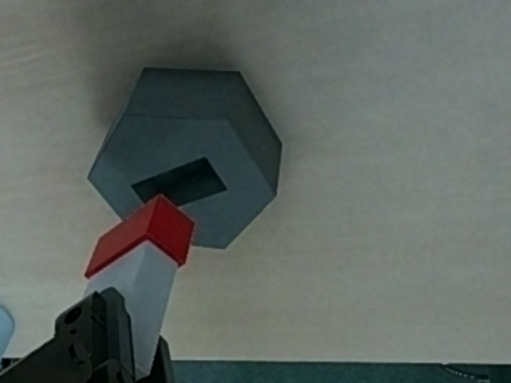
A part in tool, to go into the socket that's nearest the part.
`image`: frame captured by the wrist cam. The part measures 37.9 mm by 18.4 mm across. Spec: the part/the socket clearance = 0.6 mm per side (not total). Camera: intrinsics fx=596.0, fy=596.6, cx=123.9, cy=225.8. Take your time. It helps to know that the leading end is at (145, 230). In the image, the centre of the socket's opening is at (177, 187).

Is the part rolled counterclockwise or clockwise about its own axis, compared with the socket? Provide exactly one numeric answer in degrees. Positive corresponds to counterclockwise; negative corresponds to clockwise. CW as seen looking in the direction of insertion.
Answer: 15
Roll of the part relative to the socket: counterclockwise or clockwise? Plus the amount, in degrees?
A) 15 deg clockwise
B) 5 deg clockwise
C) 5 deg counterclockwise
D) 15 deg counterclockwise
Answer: D
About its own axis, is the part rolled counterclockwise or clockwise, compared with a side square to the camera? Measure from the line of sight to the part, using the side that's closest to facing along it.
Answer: clockwise
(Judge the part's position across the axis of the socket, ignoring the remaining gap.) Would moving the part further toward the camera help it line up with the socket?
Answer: No
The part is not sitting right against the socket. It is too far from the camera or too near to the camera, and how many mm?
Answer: Too near to the camera, by 9 mm.
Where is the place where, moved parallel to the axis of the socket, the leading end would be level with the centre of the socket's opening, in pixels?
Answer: (165, 167)
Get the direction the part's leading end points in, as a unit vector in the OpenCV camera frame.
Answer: [0.25, -0.68, 0.69]
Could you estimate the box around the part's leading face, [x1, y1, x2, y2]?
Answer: [98, 192, 197, 263]
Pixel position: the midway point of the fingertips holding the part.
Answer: (115, 342)
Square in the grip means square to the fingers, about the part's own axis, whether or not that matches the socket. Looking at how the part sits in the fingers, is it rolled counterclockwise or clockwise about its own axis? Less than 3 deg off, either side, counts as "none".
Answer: counterclockwise
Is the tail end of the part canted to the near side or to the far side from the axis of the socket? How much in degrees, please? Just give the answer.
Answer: 1 deg to the near side
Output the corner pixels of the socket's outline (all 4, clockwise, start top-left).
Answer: (129, 185), (205, 156), (228, 190), (153, 215)
